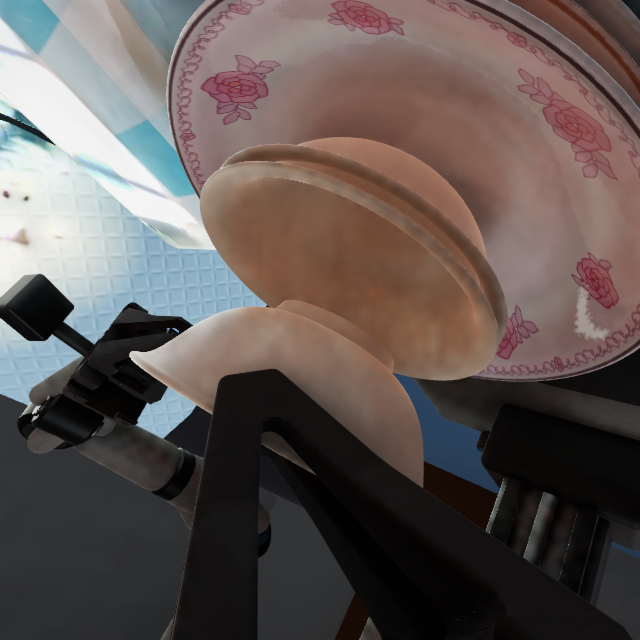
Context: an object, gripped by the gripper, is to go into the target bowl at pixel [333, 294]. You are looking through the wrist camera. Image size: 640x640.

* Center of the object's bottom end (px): [336, 335]
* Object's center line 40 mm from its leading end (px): [284, 429]
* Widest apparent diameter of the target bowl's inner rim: 310 px
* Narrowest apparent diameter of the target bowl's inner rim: 132 px
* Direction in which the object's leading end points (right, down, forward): [0.48, -0.84, 0.26]
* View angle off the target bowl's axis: 67°
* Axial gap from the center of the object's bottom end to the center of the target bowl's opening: 9 mm
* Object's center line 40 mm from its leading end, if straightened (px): [282, 428]
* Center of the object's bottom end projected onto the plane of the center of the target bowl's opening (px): [347, 315]
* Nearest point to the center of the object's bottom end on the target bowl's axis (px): [321, 314]
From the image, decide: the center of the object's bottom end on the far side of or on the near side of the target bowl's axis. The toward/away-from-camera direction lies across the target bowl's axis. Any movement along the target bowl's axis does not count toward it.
Far side
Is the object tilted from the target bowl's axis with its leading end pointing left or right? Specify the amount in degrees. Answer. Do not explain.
Left, 1°
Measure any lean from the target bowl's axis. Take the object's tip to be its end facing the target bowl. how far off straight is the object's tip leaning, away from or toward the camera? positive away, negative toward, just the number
-4°
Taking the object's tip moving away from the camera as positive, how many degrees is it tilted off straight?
-4°
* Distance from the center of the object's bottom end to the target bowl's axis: 14 mm
